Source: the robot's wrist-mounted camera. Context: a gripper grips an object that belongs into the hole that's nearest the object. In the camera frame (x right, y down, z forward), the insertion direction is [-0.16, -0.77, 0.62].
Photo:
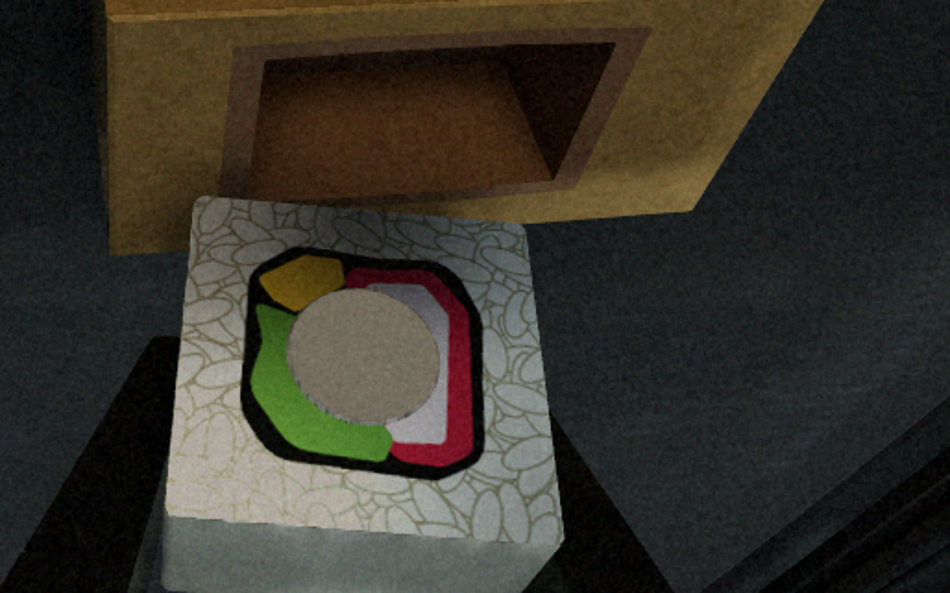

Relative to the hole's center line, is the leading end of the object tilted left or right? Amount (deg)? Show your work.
Leading end at (347, 261)
30 mm back along its center line: (348, 499)
If it were straight, that would be at (409, 494)
The difference has a component of 59.1 px left
At about 9.59 px/mm, that's 59.1 / 9.59 = 6.2 mm
Its rear end leans asin(6.2 / 30) = 12° that way, so its leading end points right
Answer: right, 12°

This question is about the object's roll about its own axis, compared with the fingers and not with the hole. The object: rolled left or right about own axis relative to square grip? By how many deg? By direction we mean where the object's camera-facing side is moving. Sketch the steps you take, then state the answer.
Across its leading end, its midline runs from (191, 248) to (501, 274)
Square in the fingers, that would run from (191, 247) to (501, 275)
So it's rolled about 0°
Answer: 0°

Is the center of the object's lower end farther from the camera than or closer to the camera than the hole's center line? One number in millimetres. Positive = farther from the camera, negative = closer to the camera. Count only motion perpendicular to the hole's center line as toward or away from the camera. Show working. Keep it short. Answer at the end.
Leading end at (347, 261), hole at (423, 126)
Gap along the axis ≈ 10.3 mm
Pushed straight in, it lands at (329, 195)
Its miss has a component of 39.1 px farther from the camera
Scale that way ≈ 5.02 px/mm
Offset = 39.1 / 5.02 = 7.8 mm
Answer: 7.8

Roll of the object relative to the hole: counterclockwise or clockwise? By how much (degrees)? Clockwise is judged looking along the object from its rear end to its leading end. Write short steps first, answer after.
Across its leading end, its midline runs from (191, 248) to (501, 274)
Matched to the hole, that would run from (191, 247) to (501, 275)
So it's rolled about 1° counterclockwise
Answer: counterclockwise, 1°
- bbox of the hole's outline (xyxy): [245, 39, 618, 204]
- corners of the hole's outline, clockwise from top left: (265, 57), (618, 39), (552, 182), (245, 204)
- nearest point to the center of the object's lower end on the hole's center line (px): (446, 192)
